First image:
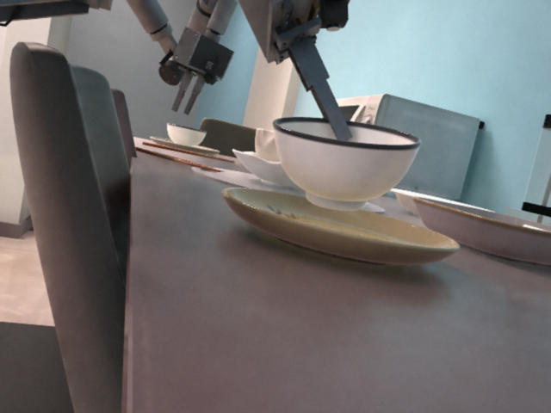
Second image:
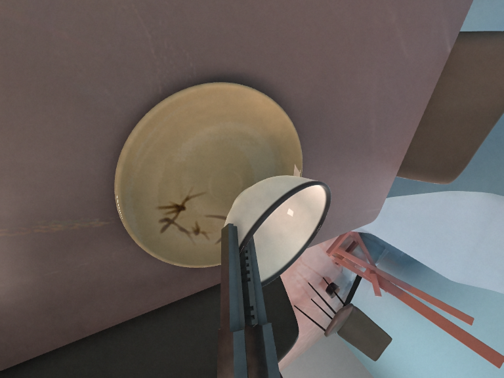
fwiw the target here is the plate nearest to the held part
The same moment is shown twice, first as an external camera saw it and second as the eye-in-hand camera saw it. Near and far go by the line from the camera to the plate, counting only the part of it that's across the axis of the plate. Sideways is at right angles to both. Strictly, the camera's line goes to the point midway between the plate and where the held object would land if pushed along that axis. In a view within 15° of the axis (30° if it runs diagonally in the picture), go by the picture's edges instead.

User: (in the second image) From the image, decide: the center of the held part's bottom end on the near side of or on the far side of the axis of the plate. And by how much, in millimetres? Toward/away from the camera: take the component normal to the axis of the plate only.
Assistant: 18.6 mm to the far side
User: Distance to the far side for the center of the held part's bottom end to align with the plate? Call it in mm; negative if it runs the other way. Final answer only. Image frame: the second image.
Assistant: -18.6
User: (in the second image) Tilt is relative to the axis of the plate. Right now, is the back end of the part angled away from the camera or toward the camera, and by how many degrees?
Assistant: Away from the camera, 12 degrees
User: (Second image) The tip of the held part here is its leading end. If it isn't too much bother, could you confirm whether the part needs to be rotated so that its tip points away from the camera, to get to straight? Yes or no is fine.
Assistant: Yes
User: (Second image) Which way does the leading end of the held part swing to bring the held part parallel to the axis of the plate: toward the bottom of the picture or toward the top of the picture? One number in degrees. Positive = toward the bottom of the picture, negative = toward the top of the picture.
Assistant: 0
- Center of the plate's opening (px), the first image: [338, 214]
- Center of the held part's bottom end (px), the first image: [335, 201]
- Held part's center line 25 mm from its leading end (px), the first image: [339, 171]
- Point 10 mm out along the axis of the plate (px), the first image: [341, 202]
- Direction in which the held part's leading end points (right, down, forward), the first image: [-0.11, 0.95, 0.30]
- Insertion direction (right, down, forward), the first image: [-0.21, 0.97, 0.12]
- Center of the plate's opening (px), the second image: [233, 191]
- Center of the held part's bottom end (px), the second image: [249, 204]
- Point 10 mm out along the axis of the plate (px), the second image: [237, 195]
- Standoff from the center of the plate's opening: 11.4 mm
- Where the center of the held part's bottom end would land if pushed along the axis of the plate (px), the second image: [244, 200]
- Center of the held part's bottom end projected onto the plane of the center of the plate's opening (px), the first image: [332, 215]
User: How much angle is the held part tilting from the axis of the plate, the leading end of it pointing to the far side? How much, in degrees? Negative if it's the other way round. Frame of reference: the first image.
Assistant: 11
